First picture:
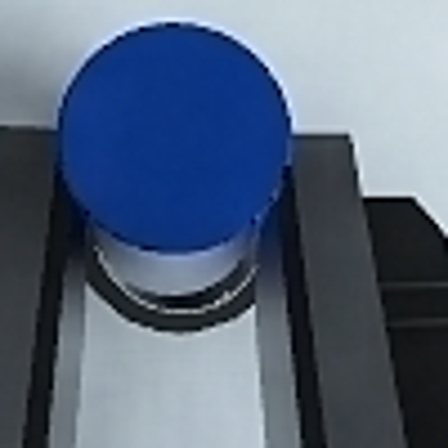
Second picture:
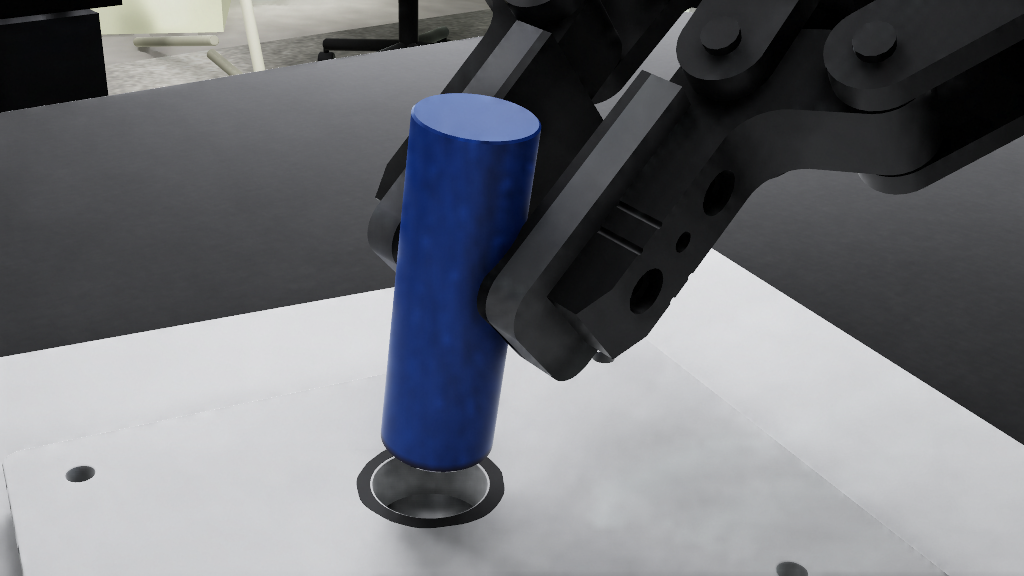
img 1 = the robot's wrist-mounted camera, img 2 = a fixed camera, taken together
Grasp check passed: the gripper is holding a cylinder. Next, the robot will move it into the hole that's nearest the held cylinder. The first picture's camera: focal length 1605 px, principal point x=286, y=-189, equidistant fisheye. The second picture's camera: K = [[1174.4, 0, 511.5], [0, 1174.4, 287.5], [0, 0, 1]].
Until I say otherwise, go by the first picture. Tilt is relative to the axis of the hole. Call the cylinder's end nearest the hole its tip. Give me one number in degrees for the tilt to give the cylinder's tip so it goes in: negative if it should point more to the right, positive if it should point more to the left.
+6.5°
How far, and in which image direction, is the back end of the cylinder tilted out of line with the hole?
6.5° to the left
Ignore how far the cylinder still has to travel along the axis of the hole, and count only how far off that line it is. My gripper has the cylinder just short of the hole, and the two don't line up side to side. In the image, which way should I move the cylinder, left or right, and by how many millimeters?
Right, 1.9 mm
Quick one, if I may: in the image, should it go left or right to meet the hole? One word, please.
right
